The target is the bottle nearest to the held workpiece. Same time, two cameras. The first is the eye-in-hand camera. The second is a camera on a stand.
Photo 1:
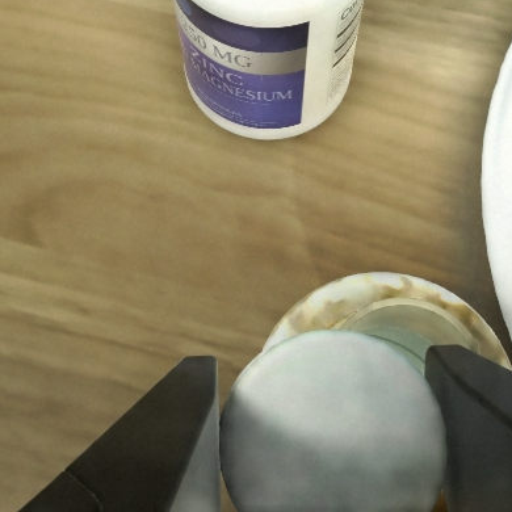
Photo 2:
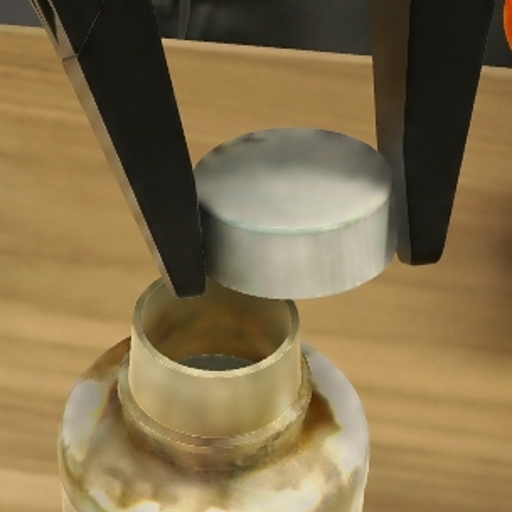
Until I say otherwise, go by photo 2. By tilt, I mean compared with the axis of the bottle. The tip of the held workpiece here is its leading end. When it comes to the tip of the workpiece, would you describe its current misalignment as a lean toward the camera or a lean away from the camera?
Toward

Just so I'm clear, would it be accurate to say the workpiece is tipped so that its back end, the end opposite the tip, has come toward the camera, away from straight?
No

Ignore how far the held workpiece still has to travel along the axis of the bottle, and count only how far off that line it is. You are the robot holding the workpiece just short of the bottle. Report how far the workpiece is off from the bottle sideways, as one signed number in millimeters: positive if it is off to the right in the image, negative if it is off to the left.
+10 mm

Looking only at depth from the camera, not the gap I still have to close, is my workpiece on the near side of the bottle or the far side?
It's on the far side.

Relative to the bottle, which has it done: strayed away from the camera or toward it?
away

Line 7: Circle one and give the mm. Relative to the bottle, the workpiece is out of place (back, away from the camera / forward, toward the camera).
Back, away from the camera, 11 mm

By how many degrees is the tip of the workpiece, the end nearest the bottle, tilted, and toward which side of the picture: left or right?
3° to the right
